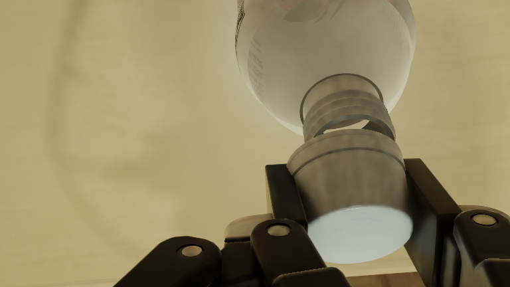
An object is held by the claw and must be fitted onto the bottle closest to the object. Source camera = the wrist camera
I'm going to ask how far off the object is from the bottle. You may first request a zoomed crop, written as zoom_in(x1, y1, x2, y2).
zoom_in(240, 70, 440, 270)
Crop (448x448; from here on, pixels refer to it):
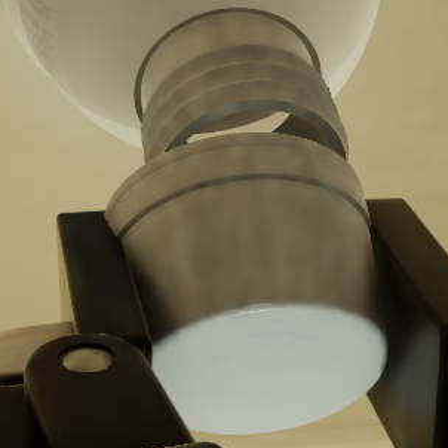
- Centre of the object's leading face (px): (231, 215)
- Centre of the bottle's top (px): (251, 178)
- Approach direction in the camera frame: [-0.03, -0.60, 0.80]
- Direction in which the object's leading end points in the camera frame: [-0.05, -0.77, 0.63]
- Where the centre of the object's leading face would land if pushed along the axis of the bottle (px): (222, 178)
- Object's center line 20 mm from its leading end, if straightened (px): (257, 327)
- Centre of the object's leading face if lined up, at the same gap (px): (260, 215)
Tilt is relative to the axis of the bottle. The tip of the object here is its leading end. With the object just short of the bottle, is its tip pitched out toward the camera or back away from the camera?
Out toward the camera
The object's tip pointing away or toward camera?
toward
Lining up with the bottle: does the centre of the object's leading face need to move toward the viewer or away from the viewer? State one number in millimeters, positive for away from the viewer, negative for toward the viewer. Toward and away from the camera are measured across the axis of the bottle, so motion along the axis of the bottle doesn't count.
1.2
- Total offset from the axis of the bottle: 3.7 mm
